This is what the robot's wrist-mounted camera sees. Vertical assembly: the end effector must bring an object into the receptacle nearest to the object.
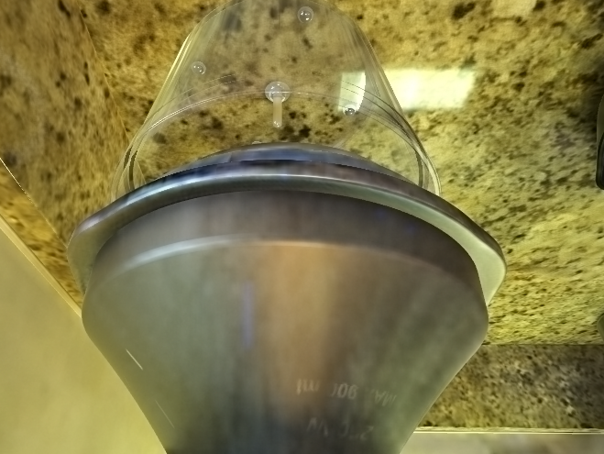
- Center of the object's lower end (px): (283, 240)
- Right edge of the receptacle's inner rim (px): (429, 226)
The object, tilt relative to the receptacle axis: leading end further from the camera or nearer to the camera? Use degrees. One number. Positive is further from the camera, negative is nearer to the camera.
0
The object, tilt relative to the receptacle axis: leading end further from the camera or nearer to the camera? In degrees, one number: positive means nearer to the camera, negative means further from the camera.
0
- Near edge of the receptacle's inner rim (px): (273, 97)
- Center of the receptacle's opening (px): (275, 226)
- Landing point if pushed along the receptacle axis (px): (283, 217)
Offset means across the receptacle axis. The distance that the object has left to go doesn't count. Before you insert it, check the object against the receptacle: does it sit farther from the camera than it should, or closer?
Closer
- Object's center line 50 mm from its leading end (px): (281, 374)
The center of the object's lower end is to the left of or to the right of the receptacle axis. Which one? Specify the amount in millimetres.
Right, 3.4 mm
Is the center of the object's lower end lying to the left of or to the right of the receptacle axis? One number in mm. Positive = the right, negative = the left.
+3.4
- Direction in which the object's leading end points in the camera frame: [0.03, -0.75, 0.66]
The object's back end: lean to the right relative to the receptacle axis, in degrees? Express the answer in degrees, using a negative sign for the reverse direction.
-1
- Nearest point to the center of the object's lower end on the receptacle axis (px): (275, 249)
